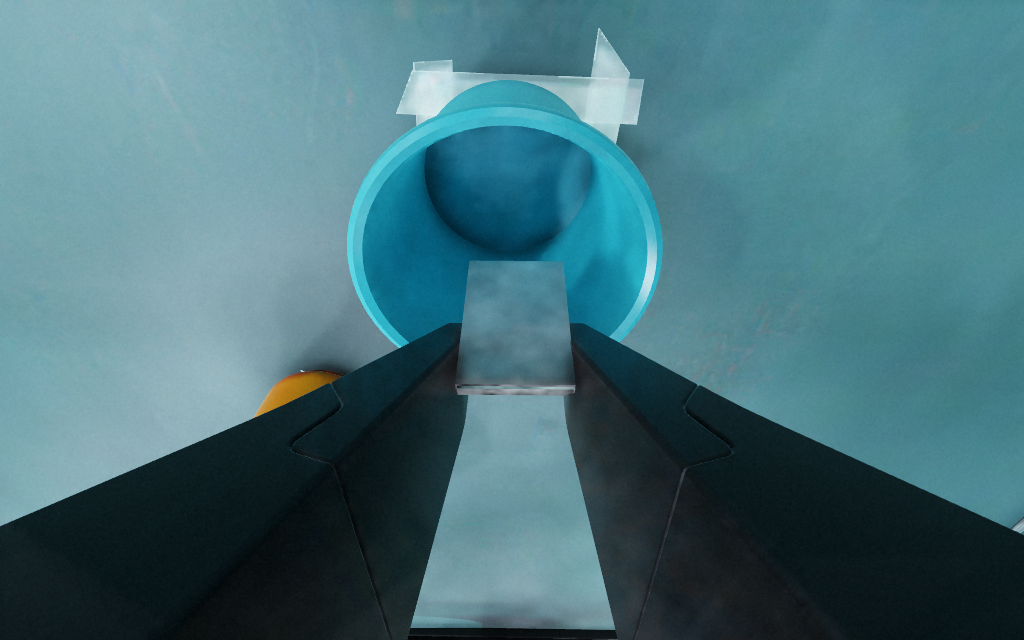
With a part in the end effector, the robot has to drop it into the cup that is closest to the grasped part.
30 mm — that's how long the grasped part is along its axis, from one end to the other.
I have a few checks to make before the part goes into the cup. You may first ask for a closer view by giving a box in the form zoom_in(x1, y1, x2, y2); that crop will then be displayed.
zoom_in(260, 70, 740, 550)
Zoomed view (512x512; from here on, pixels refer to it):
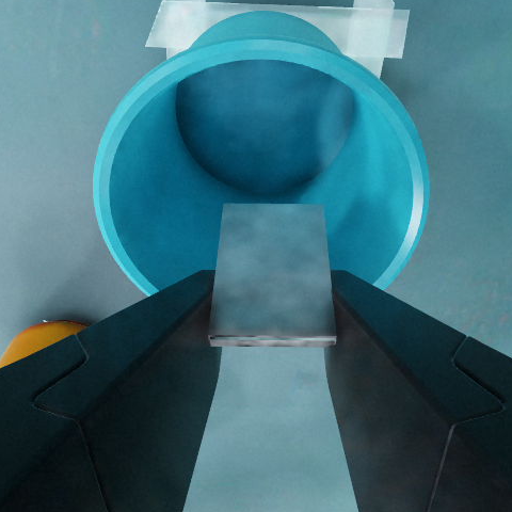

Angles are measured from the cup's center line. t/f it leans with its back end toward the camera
false

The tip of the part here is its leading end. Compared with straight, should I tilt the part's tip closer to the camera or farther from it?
Farther from the camera.

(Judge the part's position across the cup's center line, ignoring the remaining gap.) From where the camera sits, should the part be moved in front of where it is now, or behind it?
in front

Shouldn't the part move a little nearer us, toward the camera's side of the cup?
Yes

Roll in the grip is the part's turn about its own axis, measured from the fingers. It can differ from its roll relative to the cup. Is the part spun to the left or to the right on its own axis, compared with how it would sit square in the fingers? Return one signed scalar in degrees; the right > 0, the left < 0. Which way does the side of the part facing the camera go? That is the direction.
1

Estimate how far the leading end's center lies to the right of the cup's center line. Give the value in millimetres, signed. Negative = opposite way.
2.4

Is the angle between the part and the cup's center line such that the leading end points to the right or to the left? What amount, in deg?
1° right

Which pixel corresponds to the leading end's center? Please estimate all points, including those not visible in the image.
[272, 253]

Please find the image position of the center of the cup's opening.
[261, 219]

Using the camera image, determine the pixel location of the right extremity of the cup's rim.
[414, 220]

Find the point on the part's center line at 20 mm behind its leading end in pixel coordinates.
[272, 333]

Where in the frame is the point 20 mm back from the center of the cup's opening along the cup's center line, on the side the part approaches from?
[259, 279]

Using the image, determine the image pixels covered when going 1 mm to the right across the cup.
4.9

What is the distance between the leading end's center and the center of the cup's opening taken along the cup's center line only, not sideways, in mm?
3.9

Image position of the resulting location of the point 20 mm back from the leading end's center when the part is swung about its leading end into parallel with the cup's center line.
[273, 320]

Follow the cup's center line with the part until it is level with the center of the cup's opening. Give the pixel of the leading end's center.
[272, 243]

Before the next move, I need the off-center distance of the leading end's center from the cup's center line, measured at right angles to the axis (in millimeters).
6.3
